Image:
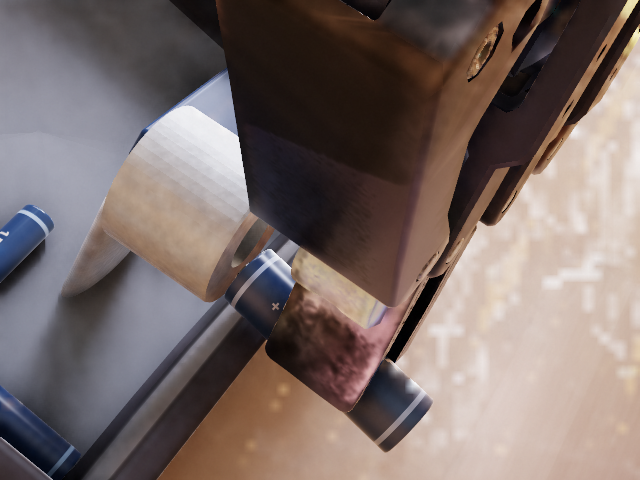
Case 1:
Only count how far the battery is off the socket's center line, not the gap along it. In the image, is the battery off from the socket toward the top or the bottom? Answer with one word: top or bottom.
bottom

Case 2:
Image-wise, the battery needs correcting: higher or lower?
Higher

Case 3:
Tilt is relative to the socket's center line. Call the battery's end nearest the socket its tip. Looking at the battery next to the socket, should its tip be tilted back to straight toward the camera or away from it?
Its tip should be tilted back toward the camera.

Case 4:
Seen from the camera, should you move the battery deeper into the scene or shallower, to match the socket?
Deeper

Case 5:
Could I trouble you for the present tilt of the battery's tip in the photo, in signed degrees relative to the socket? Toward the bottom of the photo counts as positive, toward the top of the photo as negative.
-9°

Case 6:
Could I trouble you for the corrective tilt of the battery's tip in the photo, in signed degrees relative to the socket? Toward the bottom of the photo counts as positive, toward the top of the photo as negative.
+9°

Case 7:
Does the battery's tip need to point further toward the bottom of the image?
Yes
